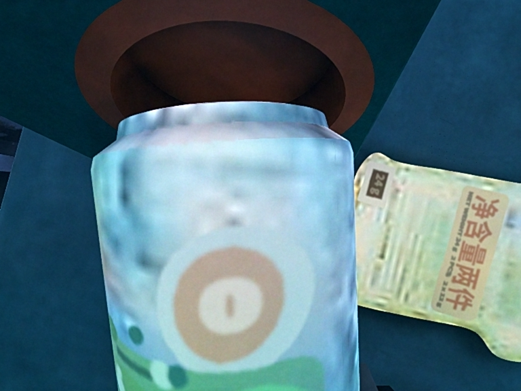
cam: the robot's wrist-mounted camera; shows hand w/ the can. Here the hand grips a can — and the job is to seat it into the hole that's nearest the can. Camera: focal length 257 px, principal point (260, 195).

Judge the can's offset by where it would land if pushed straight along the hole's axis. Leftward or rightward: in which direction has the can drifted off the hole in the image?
Leftward

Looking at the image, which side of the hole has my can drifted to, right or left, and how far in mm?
Left, 1.7 mm

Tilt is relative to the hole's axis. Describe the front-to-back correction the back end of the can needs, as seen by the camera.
Leaning toward the camera

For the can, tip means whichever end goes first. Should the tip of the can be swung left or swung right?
It should be swung right.

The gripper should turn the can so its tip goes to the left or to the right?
So the tip goes to the right.

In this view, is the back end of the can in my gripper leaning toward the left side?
No

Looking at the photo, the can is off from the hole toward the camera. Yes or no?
Yes
